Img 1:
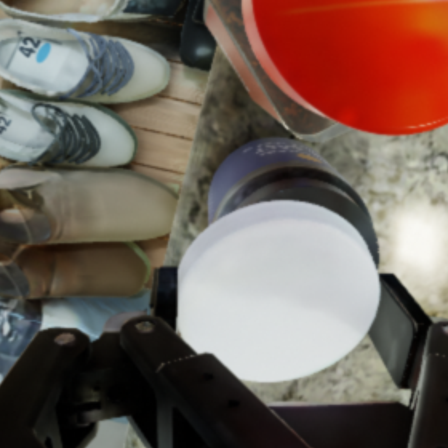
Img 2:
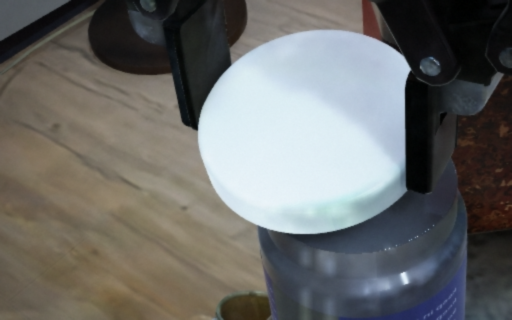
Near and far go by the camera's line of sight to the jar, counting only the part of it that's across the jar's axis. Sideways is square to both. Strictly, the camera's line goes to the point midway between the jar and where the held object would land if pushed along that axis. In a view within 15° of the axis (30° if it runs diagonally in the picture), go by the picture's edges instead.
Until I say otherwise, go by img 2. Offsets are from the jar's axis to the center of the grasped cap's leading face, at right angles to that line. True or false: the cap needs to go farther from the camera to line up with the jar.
False

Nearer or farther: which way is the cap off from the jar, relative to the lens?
Farther

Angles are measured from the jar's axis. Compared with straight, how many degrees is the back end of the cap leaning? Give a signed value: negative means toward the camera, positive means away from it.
-11.0°

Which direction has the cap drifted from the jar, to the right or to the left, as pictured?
It has drifted to the left.

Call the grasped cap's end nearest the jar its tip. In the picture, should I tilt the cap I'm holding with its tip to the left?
Yes

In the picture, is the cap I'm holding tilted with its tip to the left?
No

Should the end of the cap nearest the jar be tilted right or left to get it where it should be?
left
